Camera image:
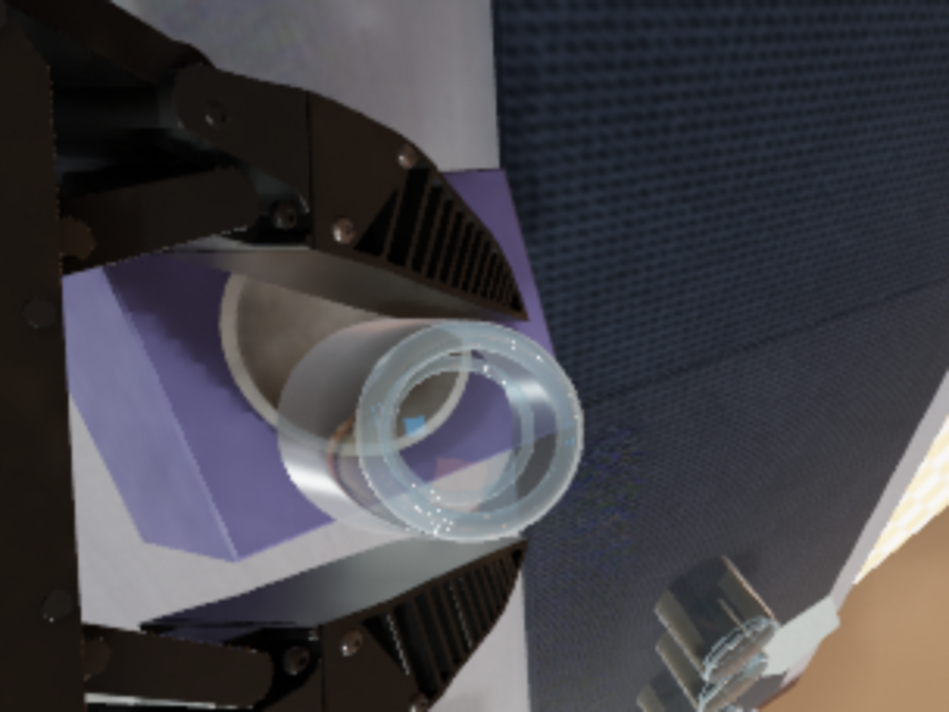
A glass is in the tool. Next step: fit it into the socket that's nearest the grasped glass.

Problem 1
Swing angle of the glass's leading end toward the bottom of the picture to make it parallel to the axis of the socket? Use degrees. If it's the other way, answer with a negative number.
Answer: -1
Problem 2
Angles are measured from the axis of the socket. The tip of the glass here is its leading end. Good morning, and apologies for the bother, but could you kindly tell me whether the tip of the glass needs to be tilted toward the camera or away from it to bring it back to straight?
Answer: Toward
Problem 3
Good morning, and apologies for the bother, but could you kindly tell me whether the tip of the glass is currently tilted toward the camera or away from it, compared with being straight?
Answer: Away
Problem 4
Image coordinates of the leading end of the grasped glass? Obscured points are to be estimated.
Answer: [406, 427]
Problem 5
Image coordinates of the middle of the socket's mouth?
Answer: [362, 338]
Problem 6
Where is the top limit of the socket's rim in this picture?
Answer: [353, 228]
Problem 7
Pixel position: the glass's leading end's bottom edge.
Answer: [415, 532]
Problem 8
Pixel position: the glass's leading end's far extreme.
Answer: [512, 421]
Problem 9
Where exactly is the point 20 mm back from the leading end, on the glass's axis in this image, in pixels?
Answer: [439, 429]
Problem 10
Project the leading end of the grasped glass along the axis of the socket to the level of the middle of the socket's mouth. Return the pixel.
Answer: [373, 426]
